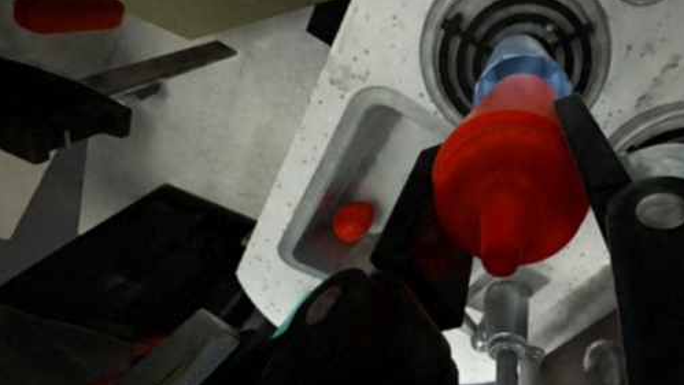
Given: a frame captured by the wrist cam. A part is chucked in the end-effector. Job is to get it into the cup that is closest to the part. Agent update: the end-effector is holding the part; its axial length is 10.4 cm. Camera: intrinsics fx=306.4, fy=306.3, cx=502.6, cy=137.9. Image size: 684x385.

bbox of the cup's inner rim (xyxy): [475, 55, 570, 144]
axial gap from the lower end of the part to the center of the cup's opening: 7.1 mm
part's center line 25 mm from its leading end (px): (520, 122)
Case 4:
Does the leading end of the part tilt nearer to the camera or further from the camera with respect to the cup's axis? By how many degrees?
12.2° further
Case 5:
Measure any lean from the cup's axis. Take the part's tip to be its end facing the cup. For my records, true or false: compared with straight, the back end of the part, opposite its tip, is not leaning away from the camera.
True
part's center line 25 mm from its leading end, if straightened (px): (524, 135)
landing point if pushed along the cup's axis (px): (521, 103)
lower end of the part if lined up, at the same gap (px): (523, 109)
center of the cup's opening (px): (523, 103)
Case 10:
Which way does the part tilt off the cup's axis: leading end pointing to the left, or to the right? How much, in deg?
2.9° right
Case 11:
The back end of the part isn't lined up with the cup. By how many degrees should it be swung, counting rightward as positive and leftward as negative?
+2.9°
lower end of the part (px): (522, 109)
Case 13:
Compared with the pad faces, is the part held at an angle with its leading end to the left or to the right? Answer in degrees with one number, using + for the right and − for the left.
-0.9
